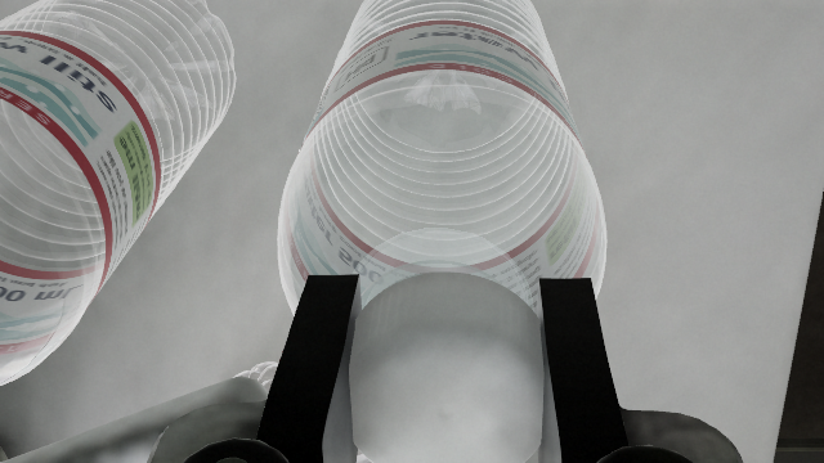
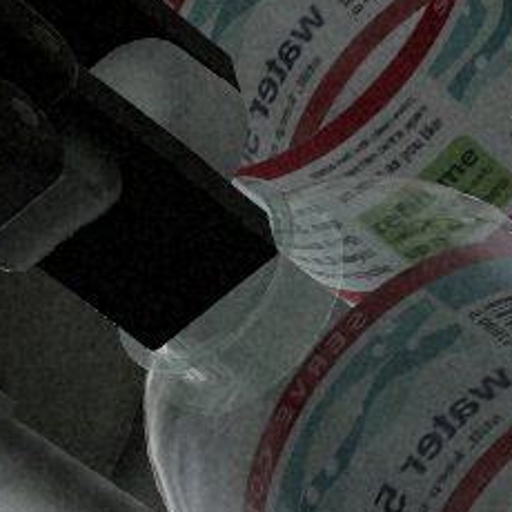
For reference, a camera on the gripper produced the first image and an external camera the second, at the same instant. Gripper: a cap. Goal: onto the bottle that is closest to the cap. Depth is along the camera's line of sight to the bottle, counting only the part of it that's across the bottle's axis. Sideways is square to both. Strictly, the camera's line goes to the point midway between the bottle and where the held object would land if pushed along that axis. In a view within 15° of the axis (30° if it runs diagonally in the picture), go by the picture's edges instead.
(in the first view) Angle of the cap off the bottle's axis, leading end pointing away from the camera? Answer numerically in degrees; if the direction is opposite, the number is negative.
-2
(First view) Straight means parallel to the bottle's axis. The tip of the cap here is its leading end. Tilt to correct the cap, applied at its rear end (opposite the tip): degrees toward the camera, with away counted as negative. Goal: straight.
2°
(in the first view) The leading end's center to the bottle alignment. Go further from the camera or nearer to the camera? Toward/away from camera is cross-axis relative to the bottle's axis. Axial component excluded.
Further
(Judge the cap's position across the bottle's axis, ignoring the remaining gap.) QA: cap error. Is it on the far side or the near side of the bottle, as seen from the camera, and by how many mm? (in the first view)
Near side, 8.2 mm
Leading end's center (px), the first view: (447, 359)
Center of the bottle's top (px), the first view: (436, 344)
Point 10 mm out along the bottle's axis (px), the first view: (435, 381)
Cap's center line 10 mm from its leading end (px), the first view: (446, 405)
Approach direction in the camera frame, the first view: [0.04, -0.43, 0.90]
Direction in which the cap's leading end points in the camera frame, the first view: [0.05, -0.46, 0.88]
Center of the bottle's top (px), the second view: (200, 270)
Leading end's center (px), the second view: (165, 174)
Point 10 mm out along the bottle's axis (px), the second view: (149, 230)
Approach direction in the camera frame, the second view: [0.65, 0.50, 0.57]
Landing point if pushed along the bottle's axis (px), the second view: (251, 243)
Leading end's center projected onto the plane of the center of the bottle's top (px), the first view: (448, 299)
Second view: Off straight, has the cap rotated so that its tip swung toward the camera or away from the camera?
Toward the camera
